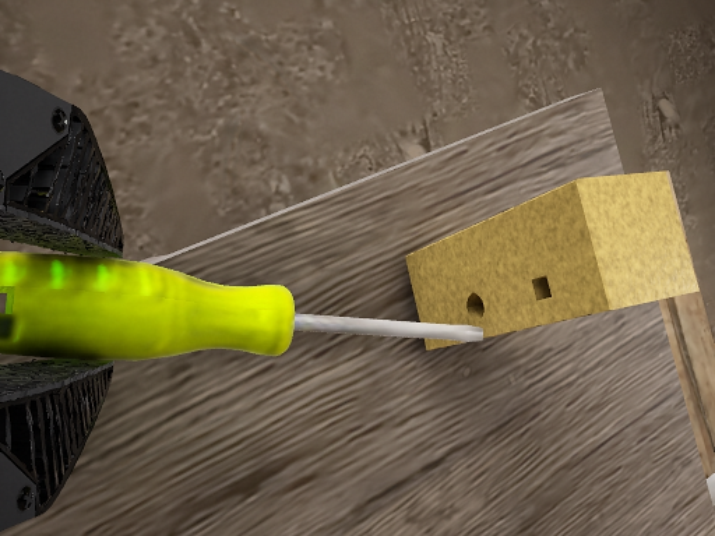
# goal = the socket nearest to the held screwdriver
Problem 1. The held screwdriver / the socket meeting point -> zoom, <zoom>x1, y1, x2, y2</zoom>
<zoom>380, 240, 530, 390</zoom>
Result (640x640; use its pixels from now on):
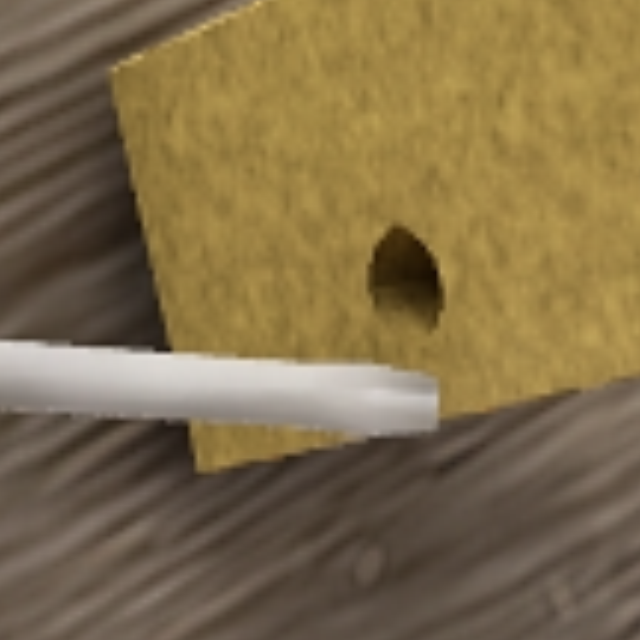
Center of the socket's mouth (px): [405, 287]
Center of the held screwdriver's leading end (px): [434, 404]
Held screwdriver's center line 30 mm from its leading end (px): [127, 383]
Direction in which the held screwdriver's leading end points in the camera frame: [0.87, 0.10, 0.48]
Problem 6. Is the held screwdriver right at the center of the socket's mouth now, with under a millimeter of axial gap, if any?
Yes
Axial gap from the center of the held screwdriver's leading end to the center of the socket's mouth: 1 mm
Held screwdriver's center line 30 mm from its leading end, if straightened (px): [131, 470]
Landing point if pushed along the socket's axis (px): [439, 403]
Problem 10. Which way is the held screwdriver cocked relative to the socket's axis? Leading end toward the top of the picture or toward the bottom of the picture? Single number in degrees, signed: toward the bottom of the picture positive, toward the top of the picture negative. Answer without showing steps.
12
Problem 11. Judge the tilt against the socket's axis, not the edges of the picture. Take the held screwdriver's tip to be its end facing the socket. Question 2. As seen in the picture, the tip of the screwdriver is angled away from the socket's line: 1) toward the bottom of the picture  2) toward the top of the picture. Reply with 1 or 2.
1
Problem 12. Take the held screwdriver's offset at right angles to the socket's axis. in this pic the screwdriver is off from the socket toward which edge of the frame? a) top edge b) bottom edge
b
